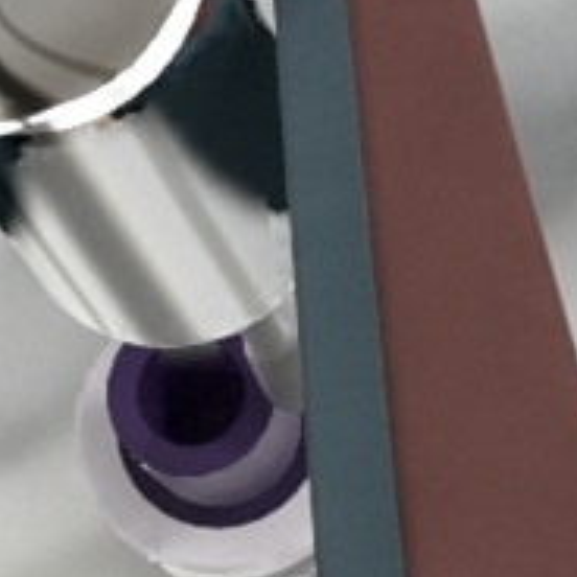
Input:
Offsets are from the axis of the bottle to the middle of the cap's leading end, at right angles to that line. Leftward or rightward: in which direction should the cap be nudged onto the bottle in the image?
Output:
Leftward
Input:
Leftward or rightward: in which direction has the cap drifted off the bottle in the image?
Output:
Rightward
